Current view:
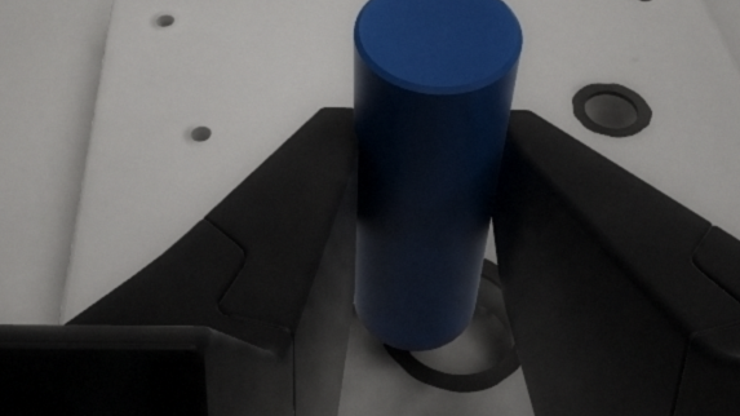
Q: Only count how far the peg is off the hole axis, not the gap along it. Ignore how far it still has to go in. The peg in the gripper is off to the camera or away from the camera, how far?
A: To the camera, 1.8 mm.
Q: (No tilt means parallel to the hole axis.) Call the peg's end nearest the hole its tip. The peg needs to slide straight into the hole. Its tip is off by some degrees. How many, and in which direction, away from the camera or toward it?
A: 2 degrees, away from the camera.
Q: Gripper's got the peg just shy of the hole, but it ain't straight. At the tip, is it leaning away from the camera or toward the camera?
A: Away
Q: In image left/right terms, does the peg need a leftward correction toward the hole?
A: No
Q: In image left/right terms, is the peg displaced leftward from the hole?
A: Yes
